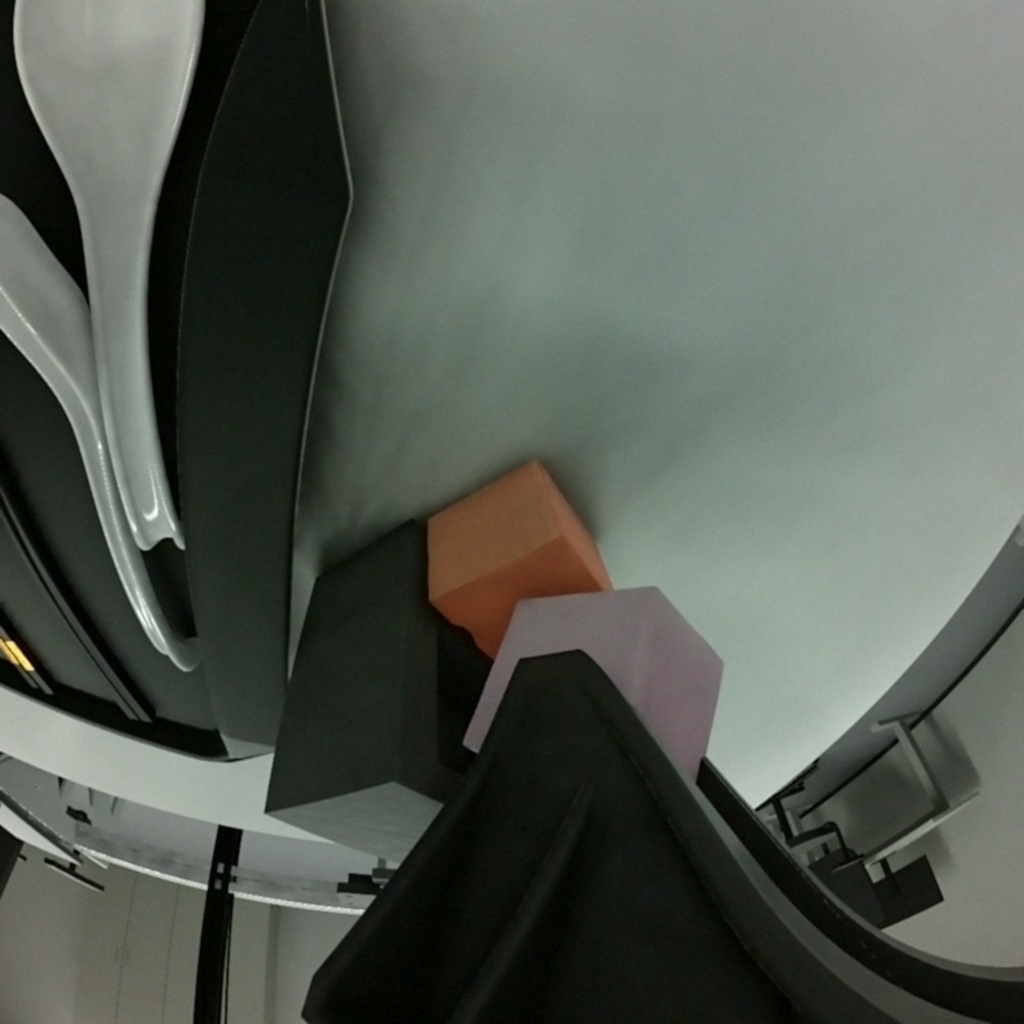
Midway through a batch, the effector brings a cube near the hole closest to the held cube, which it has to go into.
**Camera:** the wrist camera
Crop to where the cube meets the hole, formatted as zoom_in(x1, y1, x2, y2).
zoom_in(360, 580, 700, 920)
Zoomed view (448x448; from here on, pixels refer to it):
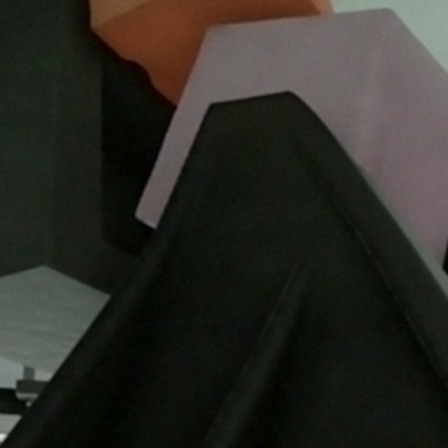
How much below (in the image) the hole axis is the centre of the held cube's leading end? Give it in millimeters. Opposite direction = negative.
0.5
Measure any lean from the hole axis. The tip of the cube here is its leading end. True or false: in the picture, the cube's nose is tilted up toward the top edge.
True
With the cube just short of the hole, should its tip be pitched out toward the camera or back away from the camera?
Out toward the camera
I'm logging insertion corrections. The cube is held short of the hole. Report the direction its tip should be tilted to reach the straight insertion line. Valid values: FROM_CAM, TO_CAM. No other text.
TO_CAM
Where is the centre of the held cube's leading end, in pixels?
(239, 159)
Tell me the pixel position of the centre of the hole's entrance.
(166, 185)
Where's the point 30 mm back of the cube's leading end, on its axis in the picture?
(394, 171)
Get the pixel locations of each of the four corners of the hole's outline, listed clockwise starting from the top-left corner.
(101, 57), (209, 147), (230, 303), (101, 240)
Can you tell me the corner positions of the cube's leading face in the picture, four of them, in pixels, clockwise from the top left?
(206, 24), (319, 113), (267, 277), (130, 217)
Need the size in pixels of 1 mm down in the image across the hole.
5.5
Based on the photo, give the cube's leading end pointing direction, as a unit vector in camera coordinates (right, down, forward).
[-0.69, 0.18, 0.70]
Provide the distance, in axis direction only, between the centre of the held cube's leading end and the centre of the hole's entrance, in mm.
14.7 mm
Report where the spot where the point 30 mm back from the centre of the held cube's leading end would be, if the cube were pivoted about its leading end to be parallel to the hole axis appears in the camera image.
(401, 85)
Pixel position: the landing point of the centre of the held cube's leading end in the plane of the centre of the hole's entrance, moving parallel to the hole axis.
(167, 188)
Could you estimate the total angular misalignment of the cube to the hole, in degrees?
32.7 degrees
